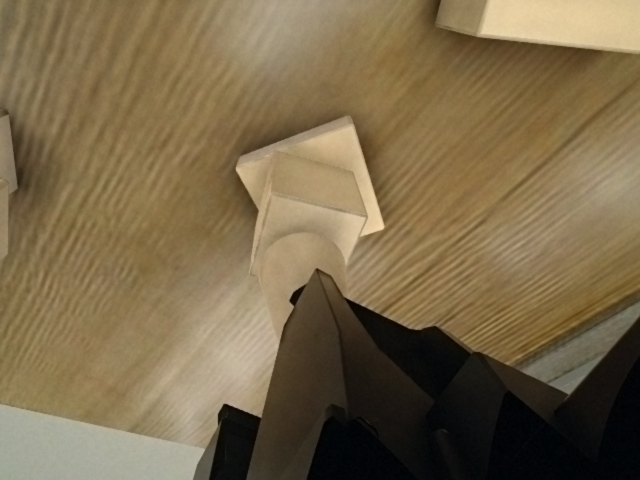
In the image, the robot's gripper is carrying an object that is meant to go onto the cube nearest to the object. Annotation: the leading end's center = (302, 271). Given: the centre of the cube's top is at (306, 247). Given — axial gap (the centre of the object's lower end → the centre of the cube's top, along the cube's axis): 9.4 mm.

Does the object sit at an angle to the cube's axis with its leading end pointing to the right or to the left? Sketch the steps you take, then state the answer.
Leading end at (302, 271)
10 mm back along its center line: (306, 291)
If it were straight, that would be at (303, 297)
The difference has a component of 2.9 px to the right
At about 3.93 px/mm, that's 2.9 / 3.93 = 0.7 mm
Its tail end leans asin(0.7 / 10) = 4° that way, so its leading end points to the left
Final answer: left
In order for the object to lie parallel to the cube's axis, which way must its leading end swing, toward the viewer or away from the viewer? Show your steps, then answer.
If it were straight, the object would be seen about 42° from end-on
It's seen about 30° from end-on
Its tail end leans 42 - 30 = 12° toward the viewer, so its leading end points away from the viewer
Final answer: toward
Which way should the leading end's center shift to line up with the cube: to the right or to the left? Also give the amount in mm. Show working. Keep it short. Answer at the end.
Leading end at (302, 271), cube at (306, 247)
Gap along the axis ≈ 9.4 mm
Pushed straight on, it lands at (301, 250)
Its miss has a component of 5.1 px to the left
Scale that way ≈ 3.32 px/mm
Offset = 5.1 / 3.32 = 1.5 mm
Final answer: right, 1.5 mm
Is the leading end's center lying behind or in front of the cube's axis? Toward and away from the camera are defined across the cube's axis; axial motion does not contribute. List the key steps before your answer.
Leading end at (302, 271), cube at (306, 247)
Gap along the axis ≈ 9.4 mm
Pushed straight on, it lands at (301, 250)
Its miss has a component of 2.5 px away from the viewer
Scale that way ≈ 2.6 px/mm
Offset = 2.5 / 2.6 = 1.0 mm
Final answer: behind
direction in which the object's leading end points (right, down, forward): [-0.14, -0.42, 0.90]
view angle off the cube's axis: 38°
